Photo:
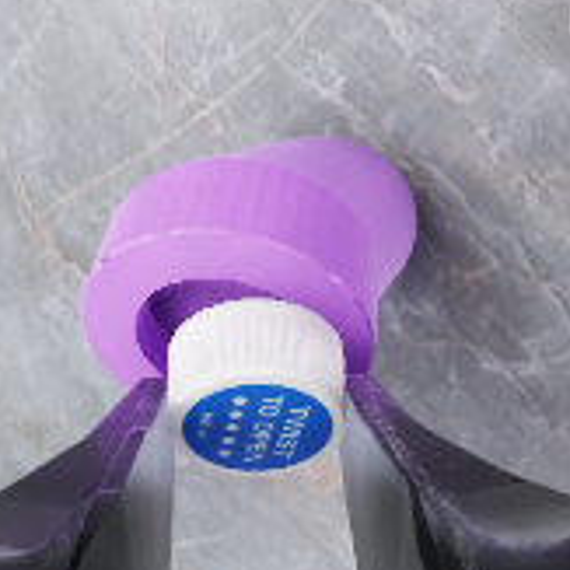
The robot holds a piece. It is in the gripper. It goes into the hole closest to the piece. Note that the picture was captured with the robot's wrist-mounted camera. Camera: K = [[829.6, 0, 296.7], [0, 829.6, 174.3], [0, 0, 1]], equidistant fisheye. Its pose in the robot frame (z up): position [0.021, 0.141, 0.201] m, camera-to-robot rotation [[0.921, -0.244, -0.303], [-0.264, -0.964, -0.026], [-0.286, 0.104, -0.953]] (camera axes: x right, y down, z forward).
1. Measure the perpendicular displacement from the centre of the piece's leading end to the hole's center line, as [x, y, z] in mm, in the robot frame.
[-5.4, 2.1, 1.3]
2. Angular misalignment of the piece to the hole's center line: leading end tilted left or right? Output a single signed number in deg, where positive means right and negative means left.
-9
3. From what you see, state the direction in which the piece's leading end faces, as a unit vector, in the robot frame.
[-0.15, 0.57, -0.80]
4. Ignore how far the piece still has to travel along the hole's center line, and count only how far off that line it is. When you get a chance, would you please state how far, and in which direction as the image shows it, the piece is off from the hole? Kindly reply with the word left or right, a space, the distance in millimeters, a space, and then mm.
right 5.9 mm
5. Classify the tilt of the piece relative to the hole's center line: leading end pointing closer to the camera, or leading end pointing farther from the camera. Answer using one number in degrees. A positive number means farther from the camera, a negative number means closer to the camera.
2
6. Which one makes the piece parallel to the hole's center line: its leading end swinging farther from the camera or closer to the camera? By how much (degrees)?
closer, 2 degrees
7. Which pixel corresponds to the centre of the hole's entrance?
(224, 344)
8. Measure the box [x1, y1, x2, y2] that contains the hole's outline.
[134, 278, 315, 400]
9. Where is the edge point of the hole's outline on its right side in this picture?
(314, 362)
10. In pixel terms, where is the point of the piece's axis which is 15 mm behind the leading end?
(257, 427)
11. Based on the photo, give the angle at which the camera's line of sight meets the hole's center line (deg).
50 degrees
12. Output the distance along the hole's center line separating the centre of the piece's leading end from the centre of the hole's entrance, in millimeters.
2.5 mm
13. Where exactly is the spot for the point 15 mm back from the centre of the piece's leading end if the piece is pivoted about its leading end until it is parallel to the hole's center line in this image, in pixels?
(243, 427)
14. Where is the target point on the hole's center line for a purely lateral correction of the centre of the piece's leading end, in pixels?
(222, 355)
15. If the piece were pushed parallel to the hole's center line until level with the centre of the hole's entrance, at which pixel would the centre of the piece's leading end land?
(257, 348)
